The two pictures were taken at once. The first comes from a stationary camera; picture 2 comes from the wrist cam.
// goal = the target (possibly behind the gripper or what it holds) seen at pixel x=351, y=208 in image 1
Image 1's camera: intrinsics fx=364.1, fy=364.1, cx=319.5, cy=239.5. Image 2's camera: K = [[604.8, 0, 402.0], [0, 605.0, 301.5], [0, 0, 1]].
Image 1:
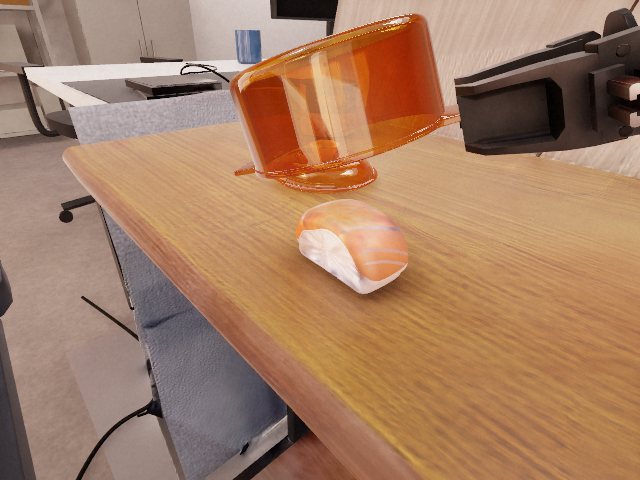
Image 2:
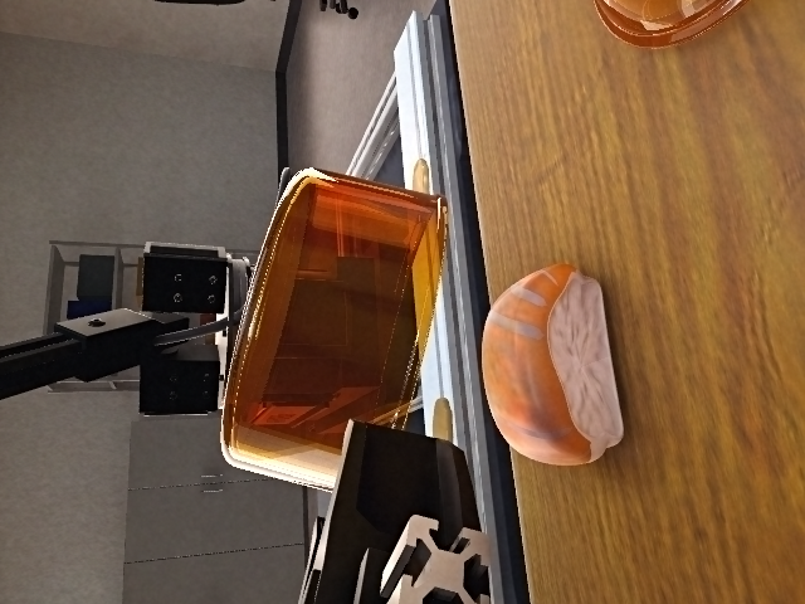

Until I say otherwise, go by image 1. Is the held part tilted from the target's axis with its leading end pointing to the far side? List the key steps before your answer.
If it were straight, the held part would be seen about 75° from end-on
It's seen about 81° from end-on
Its back end leans 81 - 75 = 6° to the far side, so its leading end points to the near side
Answer: No

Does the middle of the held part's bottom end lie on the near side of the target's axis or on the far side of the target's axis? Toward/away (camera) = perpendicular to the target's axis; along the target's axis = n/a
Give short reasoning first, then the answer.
Image 1: leading end at [347, 143], target at [351, 208]
Image 2: leading end at [403, 346], target at [496, 366]
Let g be the gap along the axis, d the offset away from image 1's camera, and s the offset to the right in image 1
s ≈ -3.3 mm
In image 1 it looks 28.5 mm out along the axis: 0.91 g + 0.42 d = 28.5
In image 2 it looks -6.1 mm across the axis (down is positive): -0.81 d + 0.58 s = -6.1
Solving: g = 28.9 mm, d = 5.2 mm
Answer: Far side

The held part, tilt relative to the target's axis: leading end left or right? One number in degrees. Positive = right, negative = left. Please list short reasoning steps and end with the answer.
Leading end at [347, 143]
30 mm back along its center line: [328, 71]
If it were straight, that would be at [351, 68]
The difference has a component of 23.2 px left
At about 2.47 px/mm, that's 23.2 / 2.47 = 9.4 mm
Its back end leans asin(9.4 / 30) = 18° that way, so its leading end points right
Answer: 18

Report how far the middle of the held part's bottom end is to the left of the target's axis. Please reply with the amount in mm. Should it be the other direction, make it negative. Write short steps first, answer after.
Leading end at [347, 143], target at [351, 208]
Gap along the axis ≈ 29.0 mm
Pushed straight on, it lands at [344, 203]
Its miss has a component of 7.0 px left
Scale that way ≈ 2.12 px/mm
Offset = 7.0 / 2.12 = 3.3 mm
Answer: 3.3
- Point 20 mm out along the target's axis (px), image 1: [354, 167]
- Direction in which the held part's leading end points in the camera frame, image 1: [0.29, 0.88, 0.37]
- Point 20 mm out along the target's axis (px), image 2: [433, 367]
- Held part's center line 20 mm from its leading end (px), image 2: [332, 328]
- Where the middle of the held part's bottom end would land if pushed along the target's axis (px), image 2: [496, 345]
